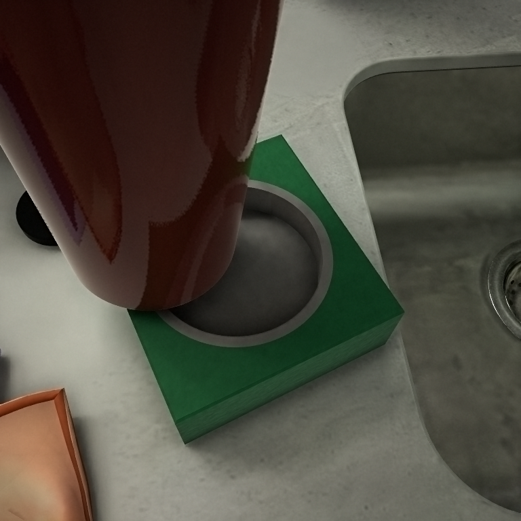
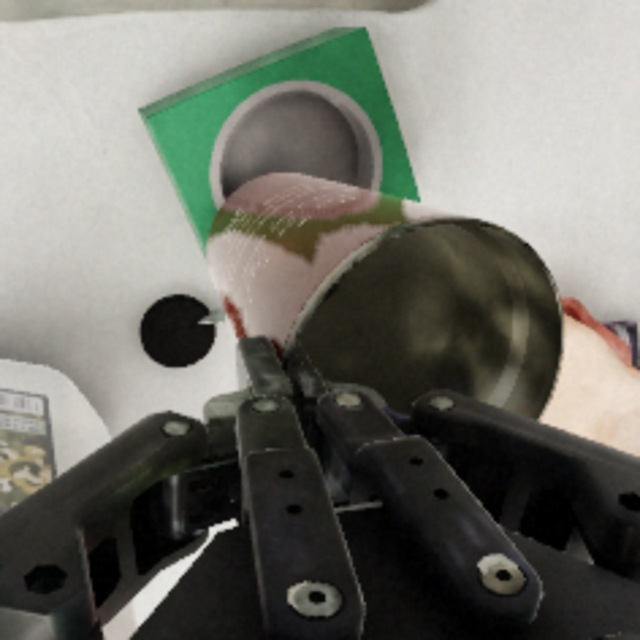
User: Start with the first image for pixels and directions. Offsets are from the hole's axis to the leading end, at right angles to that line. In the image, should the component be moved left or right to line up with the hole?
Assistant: Right
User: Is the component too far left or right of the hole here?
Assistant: left
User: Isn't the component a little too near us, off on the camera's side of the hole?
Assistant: No
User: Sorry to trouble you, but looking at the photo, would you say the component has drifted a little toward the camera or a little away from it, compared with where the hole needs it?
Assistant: away
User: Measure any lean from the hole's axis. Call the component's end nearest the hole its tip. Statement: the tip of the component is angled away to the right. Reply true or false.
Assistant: false
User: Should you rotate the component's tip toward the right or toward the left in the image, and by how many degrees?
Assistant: Toward the right, 4°
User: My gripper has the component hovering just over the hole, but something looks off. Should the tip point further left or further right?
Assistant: Further right.
